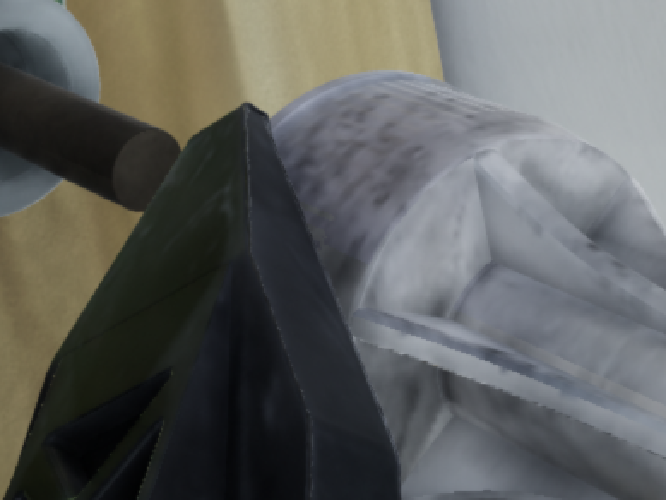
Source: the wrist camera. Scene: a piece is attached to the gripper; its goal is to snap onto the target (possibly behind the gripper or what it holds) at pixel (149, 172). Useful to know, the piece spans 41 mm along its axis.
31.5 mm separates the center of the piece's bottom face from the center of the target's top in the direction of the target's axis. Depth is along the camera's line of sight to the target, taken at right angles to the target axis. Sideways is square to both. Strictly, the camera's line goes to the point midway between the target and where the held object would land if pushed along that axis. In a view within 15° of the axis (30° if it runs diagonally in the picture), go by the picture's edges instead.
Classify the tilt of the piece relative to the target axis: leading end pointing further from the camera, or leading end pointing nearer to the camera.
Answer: Further
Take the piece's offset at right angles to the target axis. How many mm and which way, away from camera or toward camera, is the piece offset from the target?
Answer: 4.4 mm toward the camera.
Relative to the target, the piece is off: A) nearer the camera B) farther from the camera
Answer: A
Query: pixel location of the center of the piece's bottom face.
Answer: (363, 271)
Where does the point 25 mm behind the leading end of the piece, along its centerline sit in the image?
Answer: (600, 380)
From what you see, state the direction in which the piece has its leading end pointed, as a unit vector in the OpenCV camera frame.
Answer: [-0.58, -0.10, 0.81]
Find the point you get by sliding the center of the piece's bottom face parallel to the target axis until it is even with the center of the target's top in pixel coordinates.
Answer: (109, 154)
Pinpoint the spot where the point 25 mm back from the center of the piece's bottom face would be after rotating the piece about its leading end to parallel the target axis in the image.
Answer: (632, 395)
